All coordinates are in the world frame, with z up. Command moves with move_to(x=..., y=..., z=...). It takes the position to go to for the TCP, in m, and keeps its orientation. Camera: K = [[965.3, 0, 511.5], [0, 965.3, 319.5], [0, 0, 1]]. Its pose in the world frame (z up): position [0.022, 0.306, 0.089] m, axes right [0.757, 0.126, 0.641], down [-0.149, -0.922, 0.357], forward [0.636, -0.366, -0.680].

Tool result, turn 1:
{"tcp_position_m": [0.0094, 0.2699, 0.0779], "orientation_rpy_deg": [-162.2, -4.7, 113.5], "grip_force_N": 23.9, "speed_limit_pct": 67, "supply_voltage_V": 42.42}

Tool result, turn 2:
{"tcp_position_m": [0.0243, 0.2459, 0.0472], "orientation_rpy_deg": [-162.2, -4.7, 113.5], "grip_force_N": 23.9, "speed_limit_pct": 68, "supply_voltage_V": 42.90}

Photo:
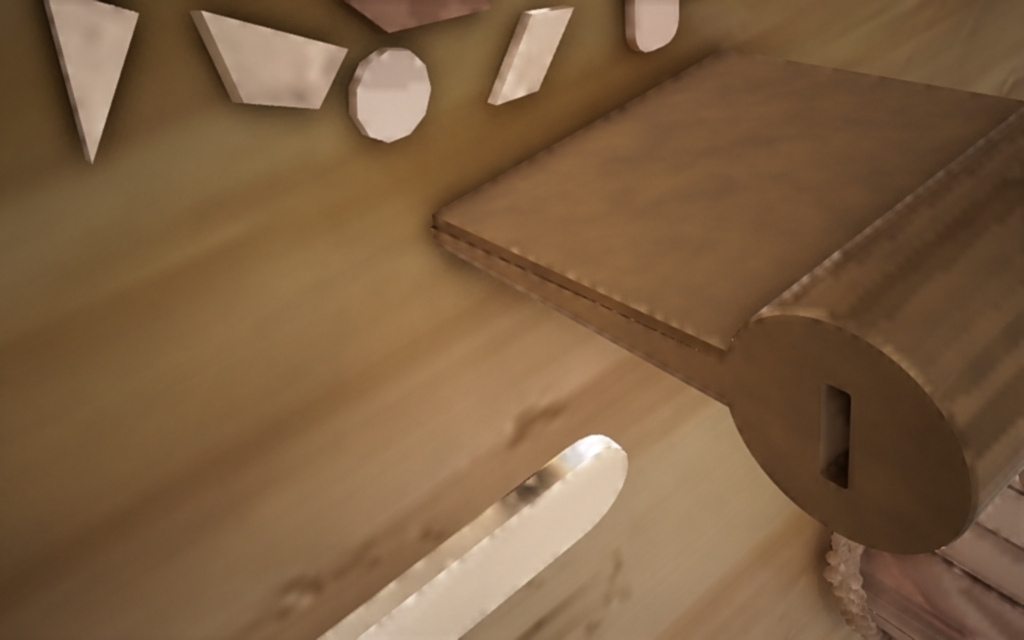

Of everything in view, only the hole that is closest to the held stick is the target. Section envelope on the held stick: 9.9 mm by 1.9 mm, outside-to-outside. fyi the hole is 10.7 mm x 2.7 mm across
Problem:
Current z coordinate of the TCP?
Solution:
0.0472 m
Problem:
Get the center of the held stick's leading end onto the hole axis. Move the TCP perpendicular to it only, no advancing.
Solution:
move_to(x=0.0253, y=0.2436, z=0.0571)
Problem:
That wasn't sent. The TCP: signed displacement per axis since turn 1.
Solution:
[0.0149, -0.0240, -0.0307]
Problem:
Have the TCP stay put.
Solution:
move_to(x=0.0243, y=0.2459, z=0.0472)
